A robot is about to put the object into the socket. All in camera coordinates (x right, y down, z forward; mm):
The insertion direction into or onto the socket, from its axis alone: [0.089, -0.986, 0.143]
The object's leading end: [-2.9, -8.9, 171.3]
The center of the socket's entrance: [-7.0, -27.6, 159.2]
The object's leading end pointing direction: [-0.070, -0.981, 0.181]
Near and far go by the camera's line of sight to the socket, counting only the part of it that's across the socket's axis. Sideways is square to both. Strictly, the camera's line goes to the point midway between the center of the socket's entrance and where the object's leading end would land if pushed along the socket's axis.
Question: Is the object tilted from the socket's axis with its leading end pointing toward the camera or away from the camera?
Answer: away

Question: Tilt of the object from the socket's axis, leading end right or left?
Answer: left

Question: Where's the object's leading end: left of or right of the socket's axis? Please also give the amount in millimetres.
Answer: right, 6.3 mm

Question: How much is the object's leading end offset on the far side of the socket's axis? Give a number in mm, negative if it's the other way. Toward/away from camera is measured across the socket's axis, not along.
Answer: 14.3
